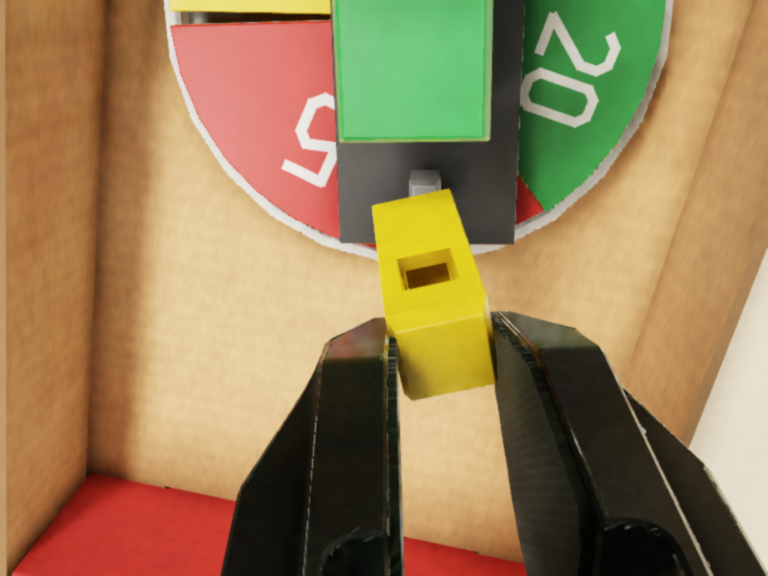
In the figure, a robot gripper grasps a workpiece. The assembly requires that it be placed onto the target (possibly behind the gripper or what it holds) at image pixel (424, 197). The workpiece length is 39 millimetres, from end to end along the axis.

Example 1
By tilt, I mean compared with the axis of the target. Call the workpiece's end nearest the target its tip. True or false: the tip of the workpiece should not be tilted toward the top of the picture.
True
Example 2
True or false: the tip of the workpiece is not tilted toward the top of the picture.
False
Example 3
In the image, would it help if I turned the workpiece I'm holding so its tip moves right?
Yes
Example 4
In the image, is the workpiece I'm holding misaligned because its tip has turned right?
No
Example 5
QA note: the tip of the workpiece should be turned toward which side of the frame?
Right
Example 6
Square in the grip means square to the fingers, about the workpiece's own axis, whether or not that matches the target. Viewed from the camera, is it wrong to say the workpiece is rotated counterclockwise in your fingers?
No
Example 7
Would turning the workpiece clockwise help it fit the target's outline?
Yes.
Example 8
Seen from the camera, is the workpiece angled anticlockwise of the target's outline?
Yes
